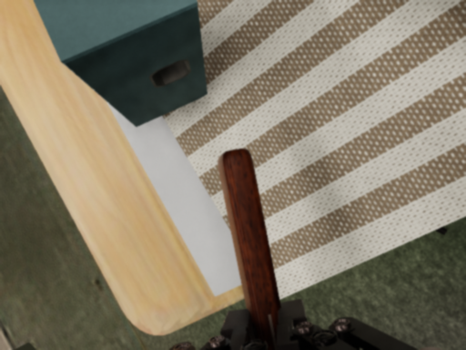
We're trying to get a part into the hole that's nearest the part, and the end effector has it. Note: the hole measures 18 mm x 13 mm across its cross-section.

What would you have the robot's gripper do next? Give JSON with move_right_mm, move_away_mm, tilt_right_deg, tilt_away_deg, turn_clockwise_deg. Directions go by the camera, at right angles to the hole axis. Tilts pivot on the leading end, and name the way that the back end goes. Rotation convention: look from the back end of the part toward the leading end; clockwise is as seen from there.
{"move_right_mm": -8.3, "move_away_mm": 6.9, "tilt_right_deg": 14, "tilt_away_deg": 0, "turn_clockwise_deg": -9}

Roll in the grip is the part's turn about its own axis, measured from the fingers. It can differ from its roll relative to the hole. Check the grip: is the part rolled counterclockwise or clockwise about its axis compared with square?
Clockwise

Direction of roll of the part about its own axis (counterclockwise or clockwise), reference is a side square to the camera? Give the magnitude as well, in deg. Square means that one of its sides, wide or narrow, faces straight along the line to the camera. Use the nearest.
Clockwise, 12 degrees
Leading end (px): (232, 149)
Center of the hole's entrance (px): (170, 74)
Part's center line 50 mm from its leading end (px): (260, 297)
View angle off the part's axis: 84 degrees
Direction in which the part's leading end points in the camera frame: [-0.19, -0.98, 0.05]
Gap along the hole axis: 34 mm
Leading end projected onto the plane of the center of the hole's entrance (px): (190, 58)
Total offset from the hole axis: 11 mm
